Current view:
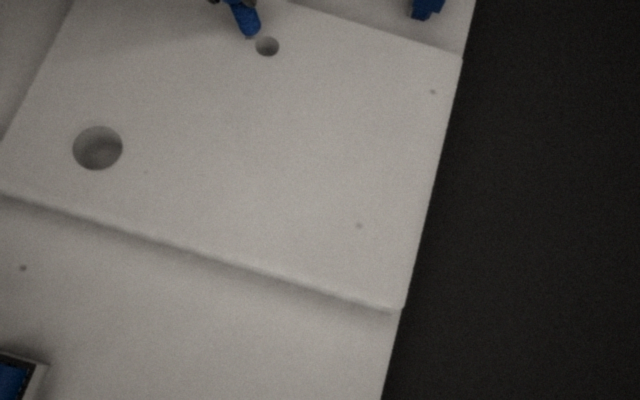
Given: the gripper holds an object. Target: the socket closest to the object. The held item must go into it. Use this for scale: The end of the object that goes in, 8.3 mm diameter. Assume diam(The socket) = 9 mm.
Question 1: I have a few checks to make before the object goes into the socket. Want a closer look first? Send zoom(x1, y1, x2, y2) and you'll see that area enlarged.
zoom(180, 0, 290, 110)
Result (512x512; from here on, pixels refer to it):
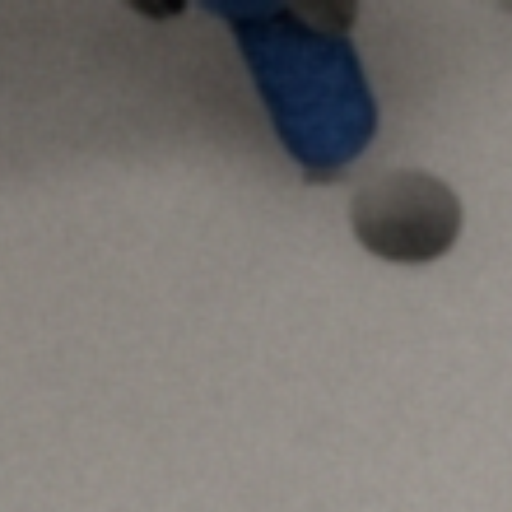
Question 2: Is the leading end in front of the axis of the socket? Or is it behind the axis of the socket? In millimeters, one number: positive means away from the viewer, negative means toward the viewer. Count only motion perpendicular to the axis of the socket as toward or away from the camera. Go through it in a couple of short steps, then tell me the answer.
Leading end at [330, 126], socket at [406, 214]
Gap along the axis ≈ 3.5 mm
Pushed straight in, it lands at [330, 151]
Its miss has a component of 61.4 px away from the viewer
Scale that way ≈ 10.47 px/mm
Offset = 61.4 / 10.47 = 5.9 mm
Answer: 5.9
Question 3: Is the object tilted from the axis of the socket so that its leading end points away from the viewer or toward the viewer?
toward
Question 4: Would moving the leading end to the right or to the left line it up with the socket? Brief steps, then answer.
Leading end at [330, 126], socket at [406, 214]
Gap along the axis ≈ 3.5 mm
Pushed straight in, it lands at [330, 151]
Its miss has a component of 75.3 px to the left
Scale that way ≈ 12.11 px/mm
Offset = 75.3 / 12.11 = 6.2 mm
Answer: right
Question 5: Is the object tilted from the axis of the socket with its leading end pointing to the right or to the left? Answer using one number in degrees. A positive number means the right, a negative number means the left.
15
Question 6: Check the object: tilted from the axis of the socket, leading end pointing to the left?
no
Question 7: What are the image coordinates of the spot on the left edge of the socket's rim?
[351, 213]
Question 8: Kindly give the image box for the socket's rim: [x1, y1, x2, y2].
[351, 168, 460, 262]
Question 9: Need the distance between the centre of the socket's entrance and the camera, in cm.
22.1 cm
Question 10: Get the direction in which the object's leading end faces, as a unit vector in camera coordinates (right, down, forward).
[0.16, 0.36, 0.92]
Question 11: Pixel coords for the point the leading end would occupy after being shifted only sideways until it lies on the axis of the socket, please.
[406, 191]
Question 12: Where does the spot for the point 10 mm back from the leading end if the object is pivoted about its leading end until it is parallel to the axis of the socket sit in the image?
[327, 51]
